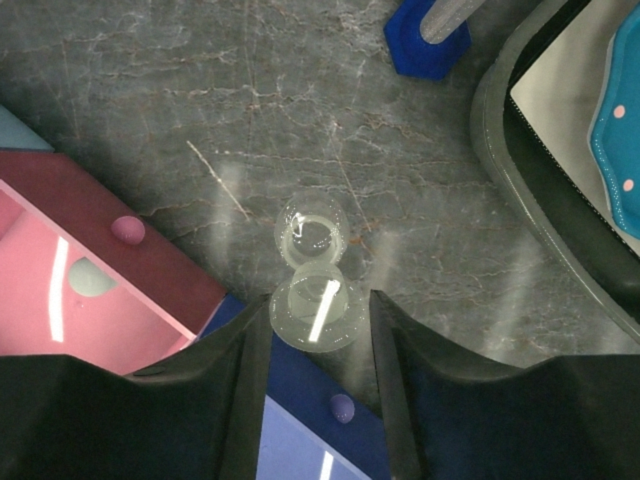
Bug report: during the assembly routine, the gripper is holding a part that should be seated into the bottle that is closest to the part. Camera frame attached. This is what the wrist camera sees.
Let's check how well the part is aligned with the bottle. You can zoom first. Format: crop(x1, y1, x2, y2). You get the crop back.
crop(230, 180, 410, 360)
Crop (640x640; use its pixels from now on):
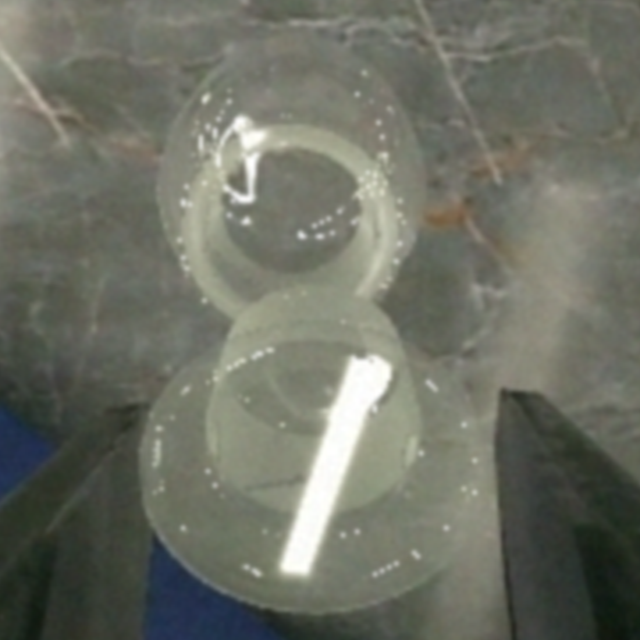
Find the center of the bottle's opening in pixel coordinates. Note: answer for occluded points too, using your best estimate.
(291, 230)
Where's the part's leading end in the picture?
(313, 362)
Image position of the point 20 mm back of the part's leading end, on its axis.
(313, 463)
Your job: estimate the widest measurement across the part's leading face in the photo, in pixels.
182 px
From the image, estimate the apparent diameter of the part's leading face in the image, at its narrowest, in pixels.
153 px
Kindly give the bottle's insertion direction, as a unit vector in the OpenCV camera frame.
[-0.01, -0.21, 0.98]
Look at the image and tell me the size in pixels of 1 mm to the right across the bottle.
6.9
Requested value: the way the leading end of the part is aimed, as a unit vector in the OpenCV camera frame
[-0.01, -0.45, 0.89]
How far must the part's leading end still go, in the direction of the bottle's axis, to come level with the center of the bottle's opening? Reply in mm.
Can't tell exactly from nearly end-on: about 29 to 49 mm. A side view would help.
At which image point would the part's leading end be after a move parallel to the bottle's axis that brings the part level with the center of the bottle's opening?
(311, 293)
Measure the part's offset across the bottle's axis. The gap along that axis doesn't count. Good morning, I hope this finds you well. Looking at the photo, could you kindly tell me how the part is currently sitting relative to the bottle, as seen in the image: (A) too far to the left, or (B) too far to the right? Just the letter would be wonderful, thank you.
B
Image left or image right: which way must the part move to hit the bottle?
Image left
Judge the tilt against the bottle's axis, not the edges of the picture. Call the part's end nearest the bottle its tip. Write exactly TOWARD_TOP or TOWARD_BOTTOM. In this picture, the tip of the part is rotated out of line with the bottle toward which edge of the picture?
TOWARD_TOP
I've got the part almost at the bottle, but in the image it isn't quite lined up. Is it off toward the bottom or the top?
bottom
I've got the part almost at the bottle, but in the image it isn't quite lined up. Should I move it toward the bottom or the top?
top
